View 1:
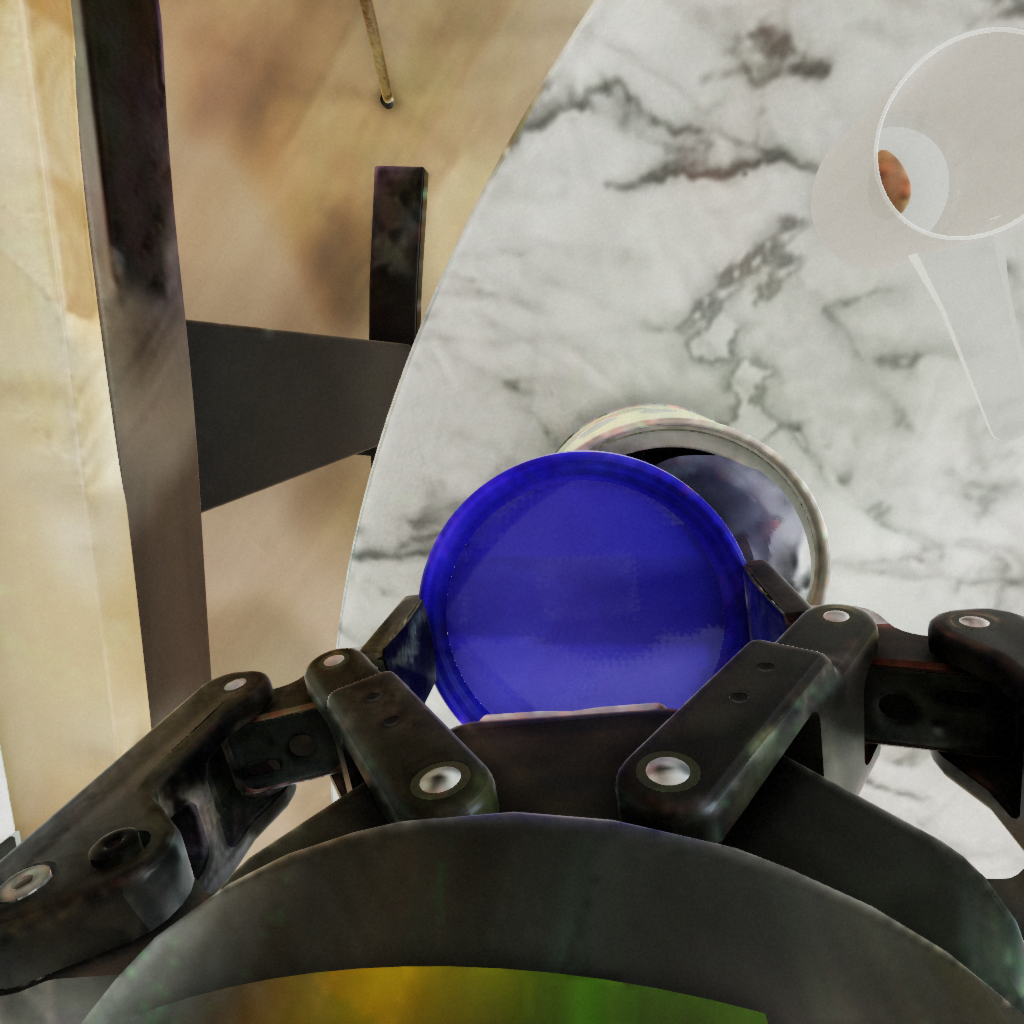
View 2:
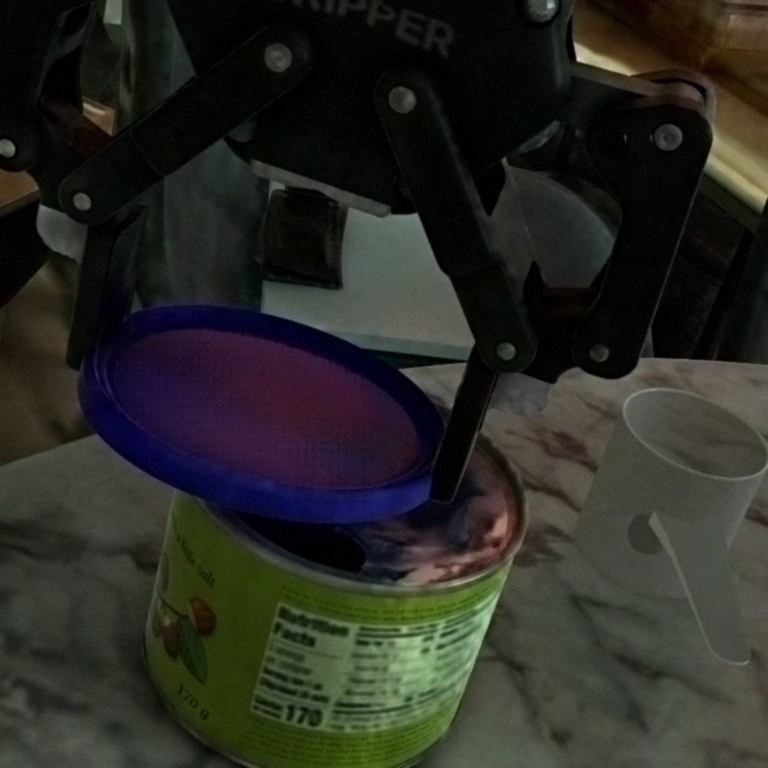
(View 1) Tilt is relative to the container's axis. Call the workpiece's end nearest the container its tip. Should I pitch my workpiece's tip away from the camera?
No.
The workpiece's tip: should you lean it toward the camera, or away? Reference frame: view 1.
toward
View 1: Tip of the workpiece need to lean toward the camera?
Yes
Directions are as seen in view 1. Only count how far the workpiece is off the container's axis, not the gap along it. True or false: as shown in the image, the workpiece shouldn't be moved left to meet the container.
True
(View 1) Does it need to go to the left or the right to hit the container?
right
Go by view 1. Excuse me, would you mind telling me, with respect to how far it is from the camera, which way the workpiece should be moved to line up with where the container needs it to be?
Nearer the camera
